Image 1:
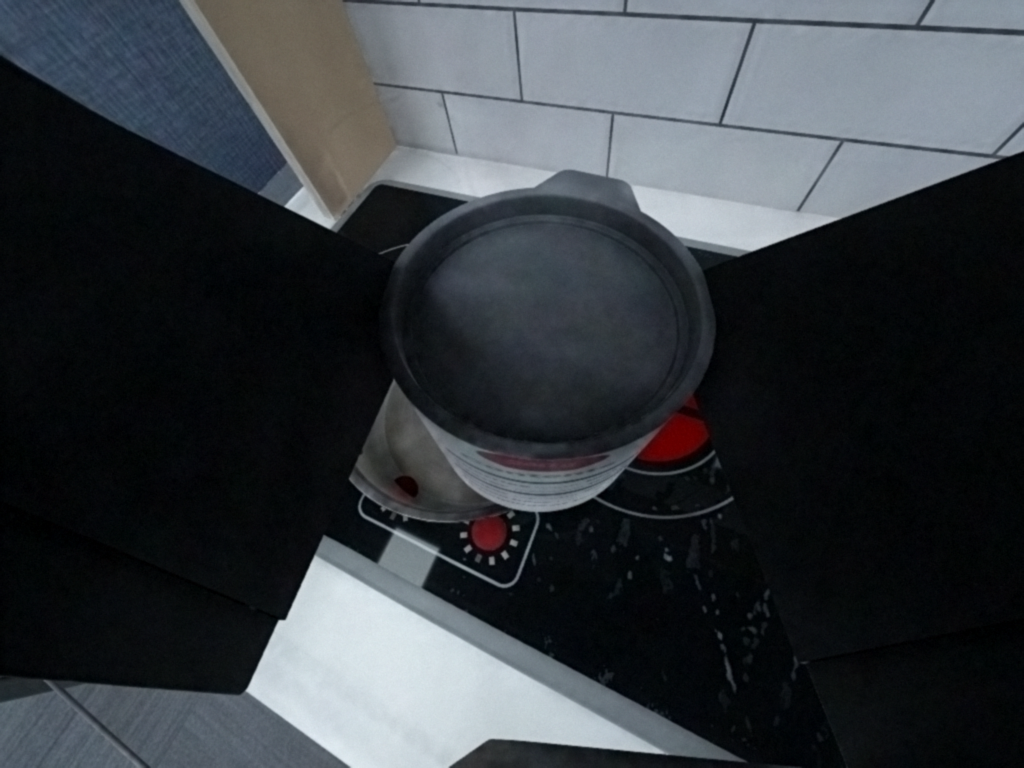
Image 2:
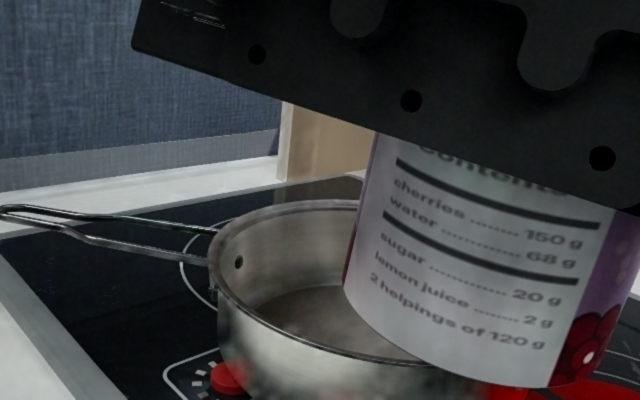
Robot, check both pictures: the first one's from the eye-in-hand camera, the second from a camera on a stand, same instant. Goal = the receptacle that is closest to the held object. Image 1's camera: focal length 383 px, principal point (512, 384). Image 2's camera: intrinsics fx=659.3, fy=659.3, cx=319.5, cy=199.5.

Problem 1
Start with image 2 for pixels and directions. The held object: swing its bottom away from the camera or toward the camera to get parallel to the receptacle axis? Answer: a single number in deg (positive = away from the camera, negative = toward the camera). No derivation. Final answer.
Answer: -1
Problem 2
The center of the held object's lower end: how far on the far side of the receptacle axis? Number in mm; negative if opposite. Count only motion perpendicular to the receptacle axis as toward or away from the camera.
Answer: -20.3
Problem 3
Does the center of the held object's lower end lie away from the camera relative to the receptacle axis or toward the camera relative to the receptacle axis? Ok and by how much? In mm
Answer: toward, 20.3 mm
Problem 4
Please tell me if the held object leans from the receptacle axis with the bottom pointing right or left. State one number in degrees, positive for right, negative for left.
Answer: -5
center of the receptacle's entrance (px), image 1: (459, 374)
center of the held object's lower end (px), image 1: (536, 408)
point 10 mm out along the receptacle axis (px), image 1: (452, 360)
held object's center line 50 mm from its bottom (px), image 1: (542, 311)
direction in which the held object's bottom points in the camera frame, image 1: [0.03, 0.45, 0.89]
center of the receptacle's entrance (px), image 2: (384, 262)
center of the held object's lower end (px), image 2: (468, 304)
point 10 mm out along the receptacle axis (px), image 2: (389, 230)
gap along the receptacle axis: 2.8 mm
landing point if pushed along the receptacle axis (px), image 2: (466, 314)
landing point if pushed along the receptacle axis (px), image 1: (537, 411)
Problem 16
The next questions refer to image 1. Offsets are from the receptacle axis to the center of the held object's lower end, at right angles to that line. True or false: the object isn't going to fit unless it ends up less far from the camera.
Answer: False
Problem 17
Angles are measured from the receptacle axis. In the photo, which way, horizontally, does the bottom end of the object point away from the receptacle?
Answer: Left
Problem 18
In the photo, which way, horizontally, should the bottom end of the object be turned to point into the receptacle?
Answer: Right
